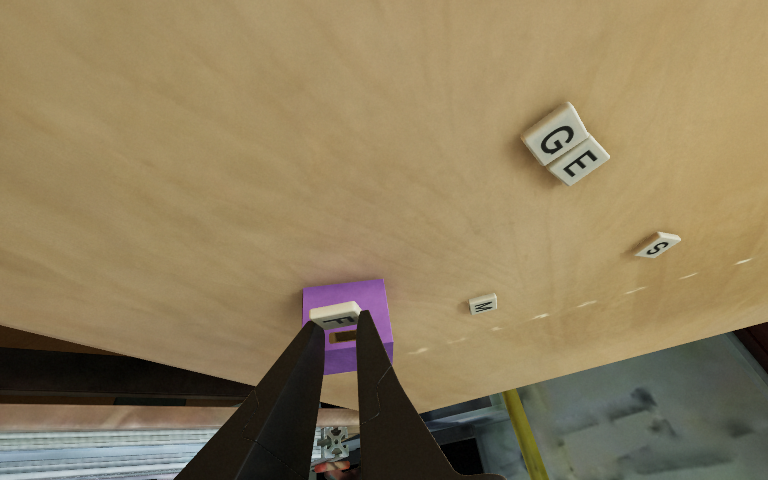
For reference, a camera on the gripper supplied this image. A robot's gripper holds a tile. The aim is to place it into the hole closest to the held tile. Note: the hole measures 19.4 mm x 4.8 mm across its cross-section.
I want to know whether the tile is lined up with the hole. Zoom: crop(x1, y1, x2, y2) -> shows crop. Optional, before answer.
crop(270, 270, 390, 390)
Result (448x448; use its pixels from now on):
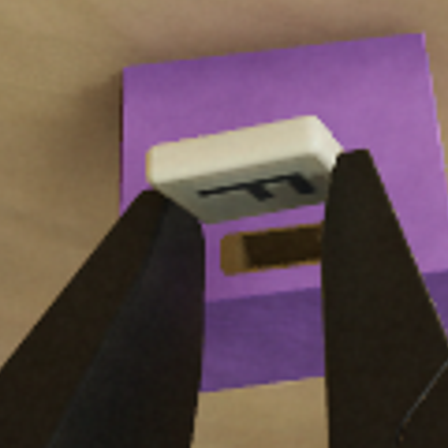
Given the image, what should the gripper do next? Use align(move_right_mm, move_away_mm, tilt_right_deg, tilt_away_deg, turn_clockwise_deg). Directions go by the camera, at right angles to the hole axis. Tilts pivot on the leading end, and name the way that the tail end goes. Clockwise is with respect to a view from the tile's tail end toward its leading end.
align(2.2, 5.2, 12, 7, -1)
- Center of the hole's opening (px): [309, 244]
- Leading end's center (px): [281, 195]
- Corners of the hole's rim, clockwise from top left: [236, 236], [378, 218], [382, 252], [237, 270]
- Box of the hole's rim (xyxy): [236, 218, 382, 270]
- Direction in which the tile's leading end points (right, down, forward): [0.18, 0.47, 0.86]
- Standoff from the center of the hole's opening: 26.9 mm
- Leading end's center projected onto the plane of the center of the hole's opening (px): [300, 285]
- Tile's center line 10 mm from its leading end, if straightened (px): [272, 155]
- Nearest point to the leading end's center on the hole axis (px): [291, 150]
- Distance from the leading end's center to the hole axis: 5.7 mm
